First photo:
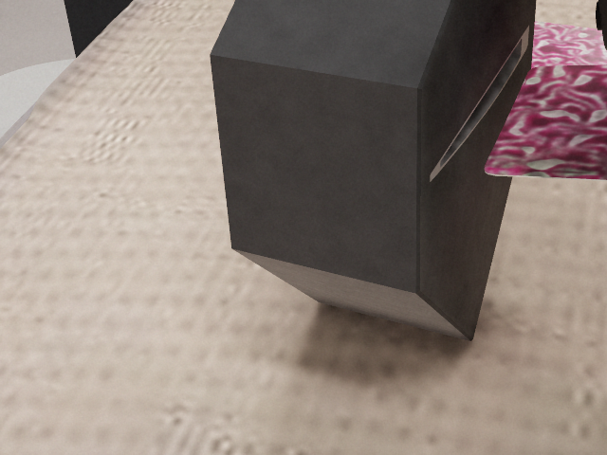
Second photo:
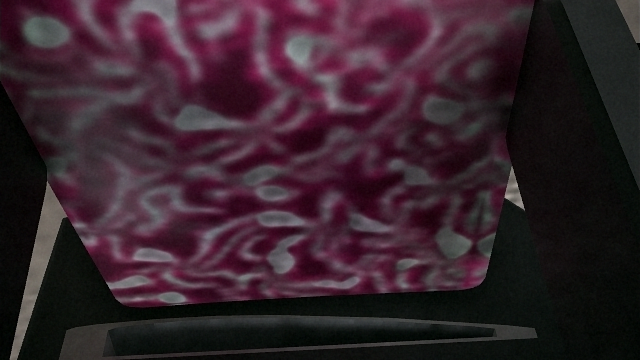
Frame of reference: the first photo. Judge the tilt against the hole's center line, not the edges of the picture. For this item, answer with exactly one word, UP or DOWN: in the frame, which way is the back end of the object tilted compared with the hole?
UP
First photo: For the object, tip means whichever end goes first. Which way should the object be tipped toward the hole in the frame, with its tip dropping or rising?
rising
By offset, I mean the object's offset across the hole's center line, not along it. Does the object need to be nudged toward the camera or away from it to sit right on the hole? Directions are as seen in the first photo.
Toward it
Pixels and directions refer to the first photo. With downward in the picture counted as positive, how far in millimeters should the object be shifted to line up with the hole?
-1.8 mm
